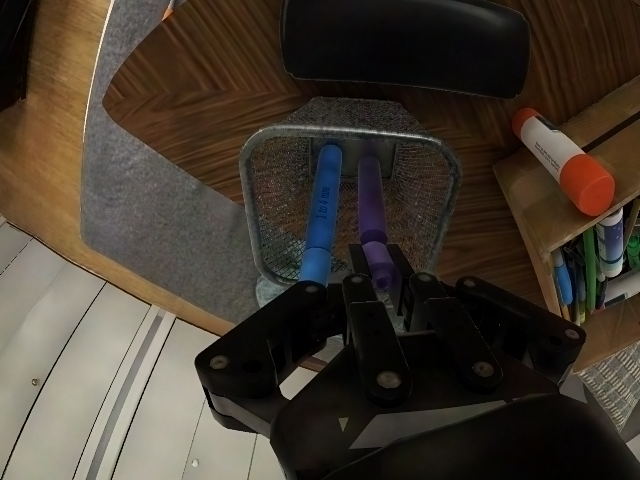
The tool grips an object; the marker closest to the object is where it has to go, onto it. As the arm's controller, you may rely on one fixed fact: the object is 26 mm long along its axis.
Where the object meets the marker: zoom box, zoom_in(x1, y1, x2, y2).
zoom_in(320, 220, 420, 320)
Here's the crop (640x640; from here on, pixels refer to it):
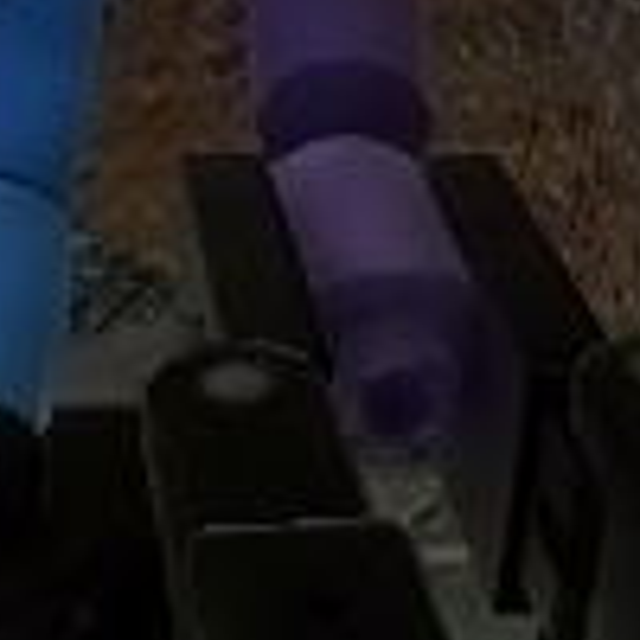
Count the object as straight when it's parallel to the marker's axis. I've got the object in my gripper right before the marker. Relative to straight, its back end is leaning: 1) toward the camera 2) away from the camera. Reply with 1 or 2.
1
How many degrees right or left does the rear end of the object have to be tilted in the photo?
9° left.
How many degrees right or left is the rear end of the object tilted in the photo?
9° right.
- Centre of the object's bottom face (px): [339, 214]
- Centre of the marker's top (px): [343, 127]
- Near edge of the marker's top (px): [342, 57]
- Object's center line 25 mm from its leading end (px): [395, 396]
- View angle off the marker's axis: 41°
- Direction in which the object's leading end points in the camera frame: [-0.03, -0.50, 0.86]
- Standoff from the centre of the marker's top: 11.4 mm
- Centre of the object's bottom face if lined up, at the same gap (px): [345, 217]
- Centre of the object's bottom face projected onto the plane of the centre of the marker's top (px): [338, 124]
